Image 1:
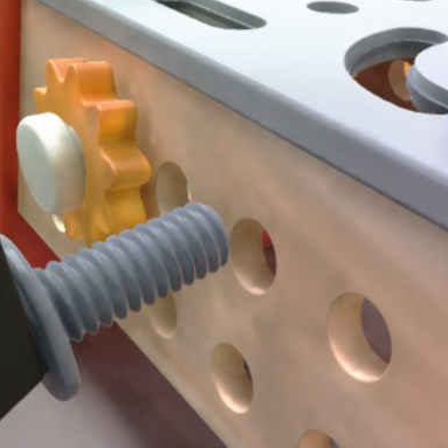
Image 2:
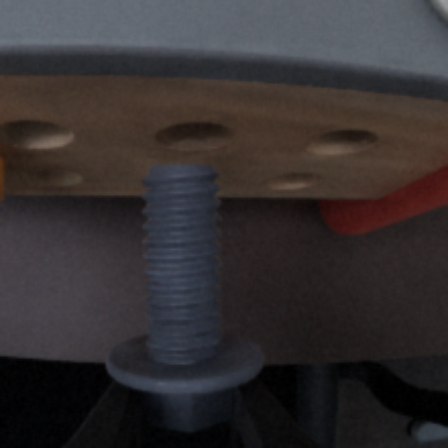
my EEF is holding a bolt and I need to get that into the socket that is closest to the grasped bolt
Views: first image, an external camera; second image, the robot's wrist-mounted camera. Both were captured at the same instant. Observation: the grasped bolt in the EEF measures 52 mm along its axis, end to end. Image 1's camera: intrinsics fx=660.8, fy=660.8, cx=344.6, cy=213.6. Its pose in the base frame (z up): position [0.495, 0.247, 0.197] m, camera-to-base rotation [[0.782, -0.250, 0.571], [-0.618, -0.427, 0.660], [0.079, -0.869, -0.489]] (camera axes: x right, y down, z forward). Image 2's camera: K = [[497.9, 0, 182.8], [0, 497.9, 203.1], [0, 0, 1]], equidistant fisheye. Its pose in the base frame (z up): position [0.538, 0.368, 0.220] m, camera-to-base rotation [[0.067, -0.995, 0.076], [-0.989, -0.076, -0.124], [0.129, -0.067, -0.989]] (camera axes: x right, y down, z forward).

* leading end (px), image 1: (214, 231)
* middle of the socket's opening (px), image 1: (251, 256)
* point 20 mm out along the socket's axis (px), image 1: (172, 274)
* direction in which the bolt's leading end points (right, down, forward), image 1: [0.72, -0.37, 0.58]
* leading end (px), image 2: (183, 165)
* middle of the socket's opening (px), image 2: (194, 137)
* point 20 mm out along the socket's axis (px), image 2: (197, 228)
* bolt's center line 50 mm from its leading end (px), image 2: (187, 401)
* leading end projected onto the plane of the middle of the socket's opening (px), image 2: (182, 126)
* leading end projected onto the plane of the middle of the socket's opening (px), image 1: (246, 226)

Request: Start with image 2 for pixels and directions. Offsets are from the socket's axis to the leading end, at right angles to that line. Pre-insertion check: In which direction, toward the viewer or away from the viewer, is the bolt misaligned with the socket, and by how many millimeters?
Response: Toward the viewer, 6 mm

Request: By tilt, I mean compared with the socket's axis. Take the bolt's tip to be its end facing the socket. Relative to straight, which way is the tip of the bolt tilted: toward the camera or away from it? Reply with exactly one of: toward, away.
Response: toward

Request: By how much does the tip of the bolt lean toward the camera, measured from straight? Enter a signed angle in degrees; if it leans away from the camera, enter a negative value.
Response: 15°

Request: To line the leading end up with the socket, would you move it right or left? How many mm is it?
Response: right, 3 mm

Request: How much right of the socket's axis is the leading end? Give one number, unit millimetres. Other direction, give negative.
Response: -3

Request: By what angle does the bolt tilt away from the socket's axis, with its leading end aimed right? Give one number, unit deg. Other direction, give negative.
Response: 0

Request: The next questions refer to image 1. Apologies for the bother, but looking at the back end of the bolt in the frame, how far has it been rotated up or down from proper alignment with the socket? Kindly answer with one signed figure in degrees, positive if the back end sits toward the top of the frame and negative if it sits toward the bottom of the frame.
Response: -13°
